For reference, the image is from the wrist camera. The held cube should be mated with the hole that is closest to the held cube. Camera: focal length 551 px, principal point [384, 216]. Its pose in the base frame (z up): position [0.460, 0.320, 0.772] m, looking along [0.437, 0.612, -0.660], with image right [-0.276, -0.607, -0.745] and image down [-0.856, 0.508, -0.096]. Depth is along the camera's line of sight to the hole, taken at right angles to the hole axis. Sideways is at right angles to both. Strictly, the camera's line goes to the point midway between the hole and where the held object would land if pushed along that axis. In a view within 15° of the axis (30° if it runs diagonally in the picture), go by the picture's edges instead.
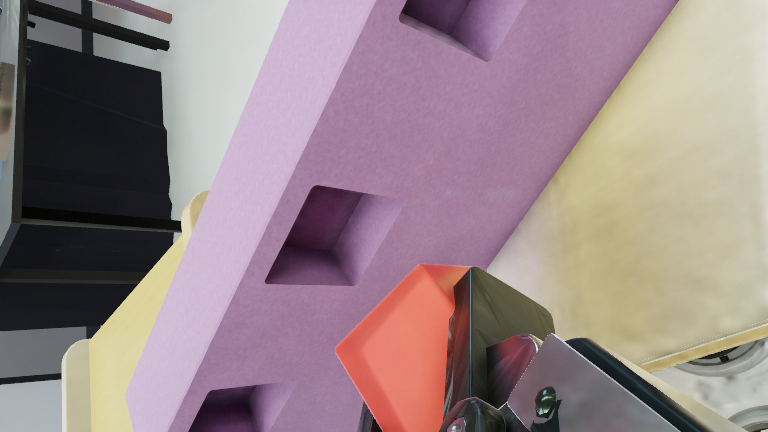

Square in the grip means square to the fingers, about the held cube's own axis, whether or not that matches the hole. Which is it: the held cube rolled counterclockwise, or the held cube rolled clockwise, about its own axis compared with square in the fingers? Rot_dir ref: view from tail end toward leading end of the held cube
clockwise
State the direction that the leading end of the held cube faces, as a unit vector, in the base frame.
[0.96, 0.23, 0.17]
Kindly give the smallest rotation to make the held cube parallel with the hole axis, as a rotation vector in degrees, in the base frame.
[-4, 9, 8]
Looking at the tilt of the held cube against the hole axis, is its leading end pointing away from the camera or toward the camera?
toward
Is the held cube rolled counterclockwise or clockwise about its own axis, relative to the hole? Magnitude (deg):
clockwise, 10°
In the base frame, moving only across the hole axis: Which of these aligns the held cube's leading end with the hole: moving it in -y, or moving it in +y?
+y
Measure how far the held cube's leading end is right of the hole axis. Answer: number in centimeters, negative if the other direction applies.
0.53
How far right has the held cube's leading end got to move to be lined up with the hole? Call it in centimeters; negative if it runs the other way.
-0.53
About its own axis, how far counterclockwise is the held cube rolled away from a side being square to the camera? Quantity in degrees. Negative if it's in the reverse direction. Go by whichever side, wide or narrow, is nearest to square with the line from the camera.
26
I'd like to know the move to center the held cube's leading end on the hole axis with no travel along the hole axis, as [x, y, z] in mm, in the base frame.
[-1.6, 3.9, 3.2]
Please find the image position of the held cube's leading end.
[407, 304]
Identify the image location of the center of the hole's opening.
[337, 240]
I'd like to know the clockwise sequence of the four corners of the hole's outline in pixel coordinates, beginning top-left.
[313, 184], [407, 200], [355, 286], [262, 284]
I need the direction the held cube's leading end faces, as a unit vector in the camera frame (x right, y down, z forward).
[-0.54, -0.72, 0.45]
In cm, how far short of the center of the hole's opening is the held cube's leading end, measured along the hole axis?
2.85 cm
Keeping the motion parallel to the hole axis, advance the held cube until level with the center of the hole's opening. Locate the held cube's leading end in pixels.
[353, 229]
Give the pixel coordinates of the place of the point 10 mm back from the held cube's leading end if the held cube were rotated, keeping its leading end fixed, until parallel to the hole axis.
[430, 336]
